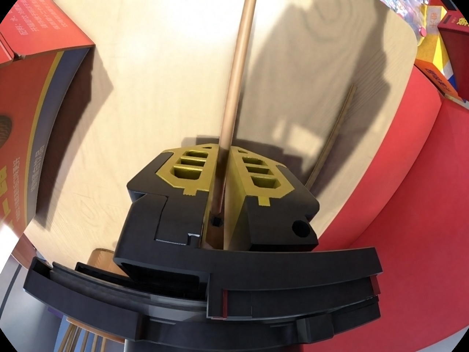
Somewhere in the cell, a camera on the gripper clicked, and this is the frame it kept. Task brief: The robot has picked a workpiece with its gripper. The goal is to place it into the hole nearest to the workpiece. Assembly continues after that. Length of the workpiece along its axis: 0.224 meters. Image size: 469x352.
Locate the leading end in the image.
(215, 211)

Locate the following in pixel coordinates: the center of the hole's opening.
(216, 221)

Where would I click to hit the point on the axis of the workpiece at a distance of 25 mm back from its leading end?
(219, 182)

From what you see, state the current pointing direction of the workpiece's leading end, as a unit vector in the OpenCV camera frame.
[-0.16, 0.84, 0.51]

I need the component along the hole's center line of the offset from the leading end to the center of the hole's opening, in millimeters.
4.9

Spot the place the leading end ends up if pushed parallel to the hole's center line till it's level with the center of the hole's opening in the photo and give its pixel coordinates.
(214, 215)

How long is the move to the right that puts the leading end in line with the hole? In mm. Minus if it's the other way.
3.0

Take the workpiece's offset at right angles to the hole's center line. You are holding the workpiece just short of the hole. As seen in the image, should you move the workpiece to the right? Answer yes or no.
Yes

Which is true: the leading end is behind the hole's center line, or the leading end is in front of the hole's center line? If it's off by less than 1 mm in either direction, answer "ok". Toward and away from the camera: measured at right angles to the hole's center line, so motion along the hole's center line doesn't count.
behind

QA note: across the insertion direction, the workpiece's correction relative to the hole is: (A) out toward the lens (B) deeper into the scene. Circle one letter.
A

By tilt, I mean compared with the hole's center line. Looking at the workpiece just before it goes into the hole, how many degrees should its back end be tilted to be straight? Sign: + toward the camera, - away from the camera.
+4°

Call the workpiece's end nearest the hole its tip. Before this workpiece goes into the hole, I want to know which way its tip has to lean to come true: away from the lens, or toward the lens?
Away from the lens

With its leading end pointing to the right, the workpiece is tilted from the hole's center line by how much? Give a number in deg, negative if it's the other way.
4
